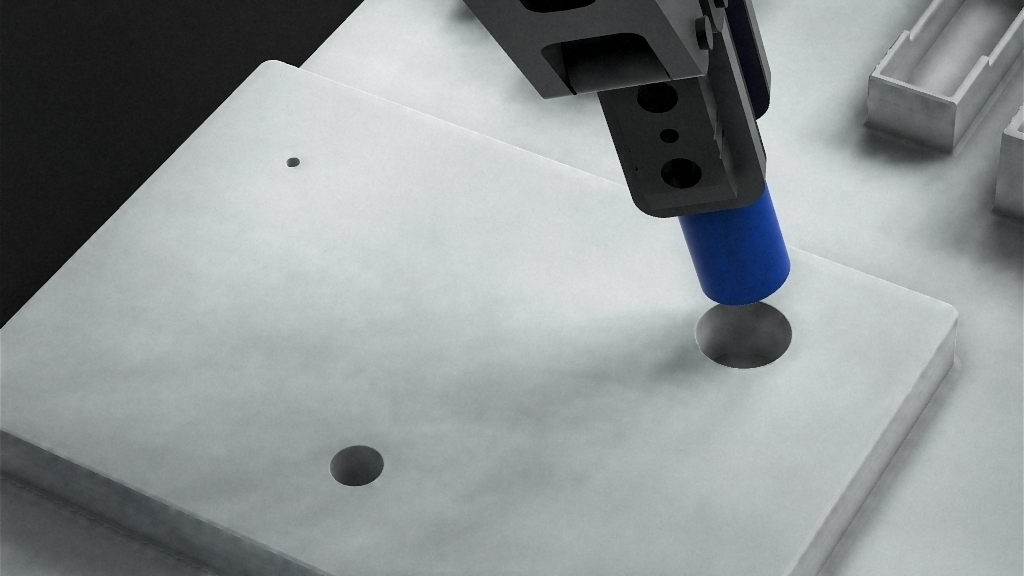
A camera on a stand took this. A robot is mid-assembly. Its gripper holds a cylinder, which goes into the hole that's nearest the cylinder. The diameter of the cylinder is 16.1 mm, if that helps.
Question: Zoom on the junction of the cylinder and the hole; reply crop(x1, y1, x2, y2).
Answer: crop(600, 160, 870, 430)
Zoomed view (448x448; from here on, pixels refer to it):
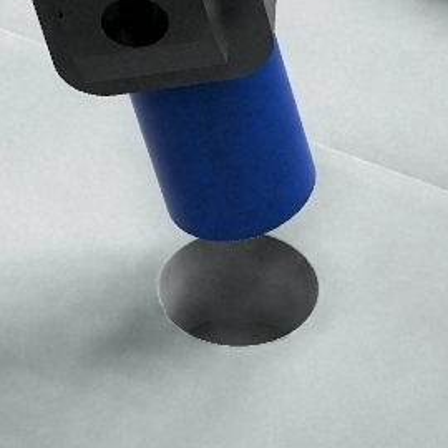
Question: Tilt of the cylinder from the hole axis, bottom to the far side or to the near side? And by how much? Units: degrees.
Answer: Near side, 2°
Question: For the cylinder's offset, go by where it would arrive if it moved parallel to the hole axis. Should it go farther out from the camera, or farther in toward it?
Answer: Farther in toward the camera, 2.8 mm.
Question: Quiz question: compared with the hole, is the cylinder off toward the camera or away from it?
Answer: Away from it
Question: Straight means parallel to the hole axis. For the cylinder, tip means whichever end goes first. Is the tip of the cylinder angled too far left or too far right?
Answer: Too far right
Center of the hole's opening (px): [237, 287]
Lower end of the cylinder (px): [241, 190]
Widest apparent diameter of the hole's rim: 159 px
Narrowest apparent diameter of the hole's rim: 114 px
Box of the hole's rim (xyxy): [158, 230, 317, 344]
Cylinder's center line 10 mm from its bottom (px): [220, 121]
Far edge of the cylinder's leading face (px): [243, 138]
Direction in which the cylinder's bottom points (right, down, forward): [0.28, 0.71, 0.65]
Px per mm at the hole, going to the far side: 6.8
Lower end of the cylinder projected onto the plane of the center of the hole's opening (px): [240, 268]
